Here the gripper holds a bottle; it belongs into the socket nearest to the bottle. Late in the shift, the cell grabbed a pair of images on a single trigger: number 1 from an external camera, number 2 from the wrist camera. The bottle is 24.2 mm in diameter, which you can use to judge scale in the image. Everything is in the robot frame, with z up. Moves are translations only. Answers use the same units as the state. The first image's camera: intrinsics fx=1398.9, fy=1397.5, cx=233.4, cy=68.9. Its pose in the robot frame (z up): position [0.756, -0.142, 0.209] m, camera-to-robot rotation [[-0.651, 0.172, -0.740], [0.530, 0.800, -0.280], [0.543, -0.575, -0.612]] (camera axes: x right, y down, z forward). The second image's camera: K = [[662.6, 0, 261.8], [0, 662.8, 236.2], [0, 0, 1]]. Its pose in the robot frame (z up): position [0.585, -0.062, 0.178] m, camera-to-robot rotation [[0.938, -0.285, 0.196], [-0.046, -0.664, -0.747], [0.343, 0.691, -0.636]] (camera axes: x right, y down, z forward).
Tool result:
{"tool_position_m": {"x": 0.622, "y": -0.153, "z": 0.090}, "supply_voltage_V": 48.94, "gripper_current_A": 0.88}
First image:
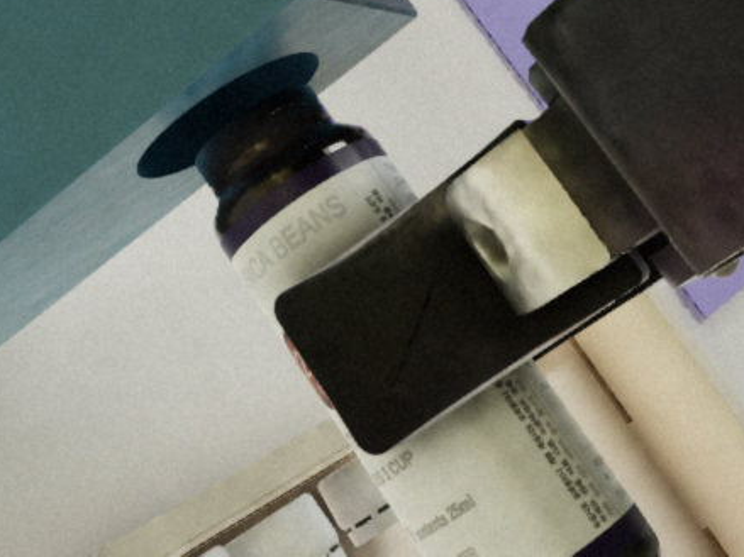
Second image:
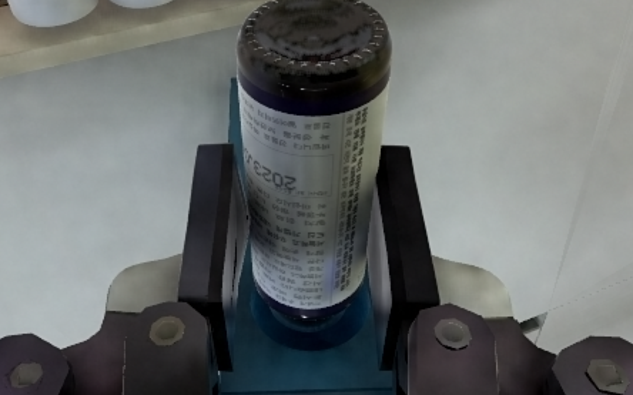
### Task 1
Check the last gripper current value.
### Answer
0.88 A

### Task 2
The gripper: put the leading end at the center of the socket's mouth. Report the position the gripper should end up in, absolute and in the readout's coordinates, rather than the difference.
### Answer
{"x": 0.623, "y": -0.156, "z": 0.088}

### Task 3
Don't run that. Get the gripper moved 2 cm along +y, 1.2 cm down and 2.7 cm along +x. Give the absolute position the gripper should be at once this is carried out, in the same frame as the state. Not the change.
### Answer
{"x": 0.649, "y": -0.133, "z": 0.078}
